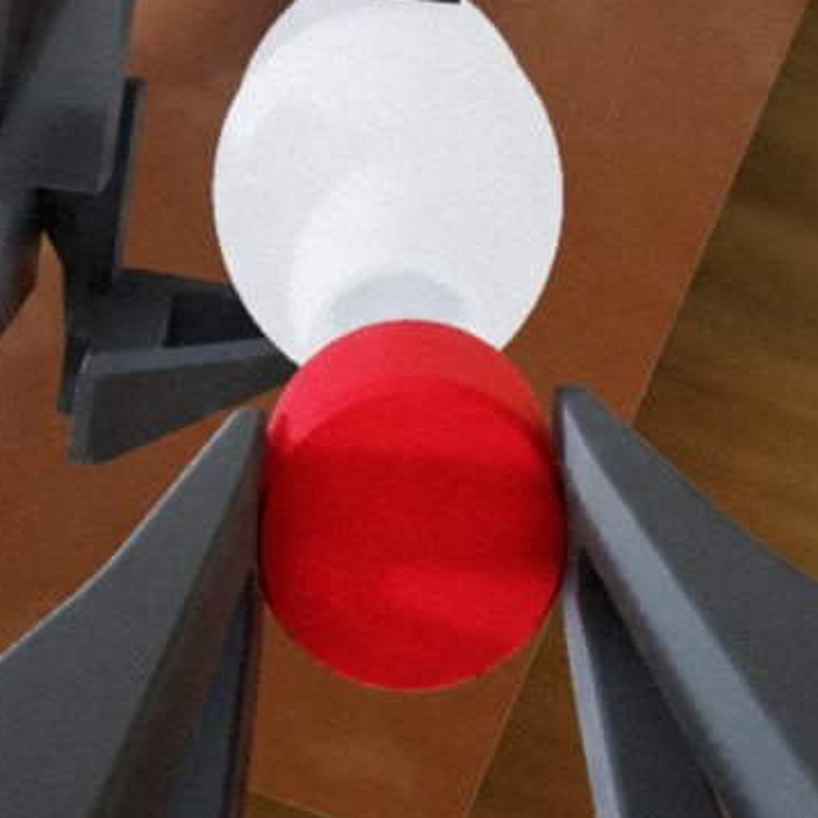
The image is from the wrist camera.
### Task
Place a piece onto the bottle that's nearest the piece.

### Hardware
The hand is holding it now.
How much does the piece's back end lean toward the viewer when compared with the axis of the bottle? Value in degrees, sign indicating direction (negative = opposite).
0

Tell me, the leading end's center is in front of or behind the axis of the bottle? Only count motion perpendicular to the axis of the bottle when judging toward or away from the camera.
behind

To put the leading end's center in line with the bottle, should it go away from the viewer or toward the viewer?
toward

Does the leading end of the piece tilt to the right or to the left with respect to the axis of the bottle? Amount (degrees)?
0°
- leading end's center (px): [407, 458]
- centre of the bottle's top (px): [400, 355]
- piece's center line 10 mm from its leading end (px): [411, 509]
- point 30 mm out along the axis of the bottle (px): [409, 477]
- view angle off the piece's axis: 27°
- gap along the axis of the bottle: 20 mm
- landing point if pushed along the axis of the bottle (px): [402, 379]
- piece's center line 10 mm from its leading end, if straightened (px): [411, 509]
